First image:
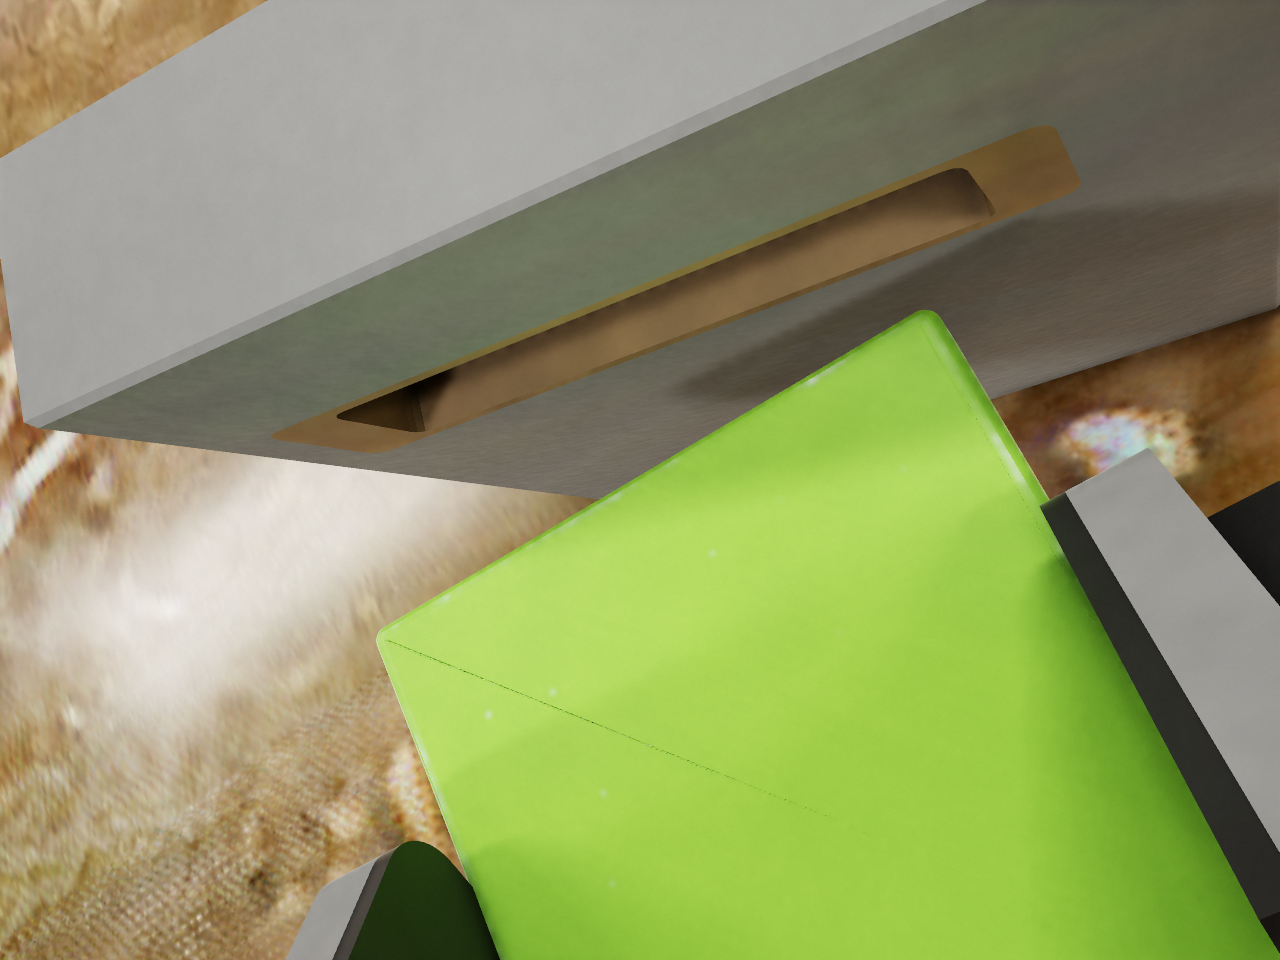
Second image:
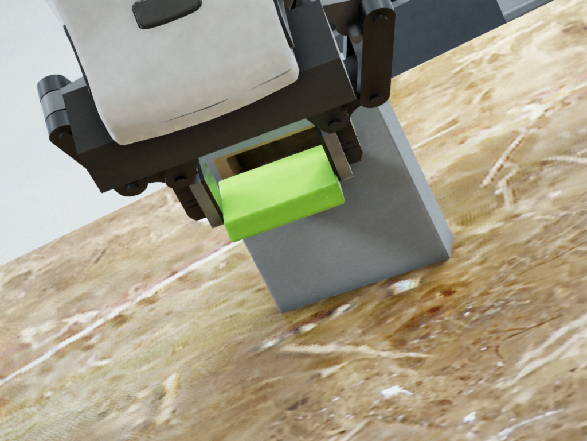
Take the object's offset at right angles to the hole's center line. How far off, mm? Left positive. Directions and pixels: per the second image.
1.4 mm

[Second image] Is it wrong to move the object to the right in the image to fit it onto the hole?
No

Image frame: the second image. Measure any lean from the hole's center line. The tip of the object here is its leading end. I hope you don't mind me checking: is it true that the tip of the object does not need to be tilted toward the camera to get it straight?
No

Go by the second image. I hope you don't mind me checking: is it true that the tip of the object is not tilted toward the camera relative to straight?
Yes

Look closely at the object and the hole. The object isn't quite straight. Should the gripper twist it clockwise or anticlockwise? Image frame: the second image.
anticlockwise

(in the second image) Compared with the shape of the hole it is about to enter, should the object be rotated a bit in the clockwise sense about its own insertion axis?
No

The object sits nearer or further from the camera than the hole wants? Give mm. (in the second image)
Further, 4.1 mm.

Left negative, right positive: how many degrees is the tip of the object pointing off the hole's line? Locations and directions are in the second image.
-9°

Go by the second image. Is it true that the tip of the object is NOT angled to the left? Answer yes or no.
no
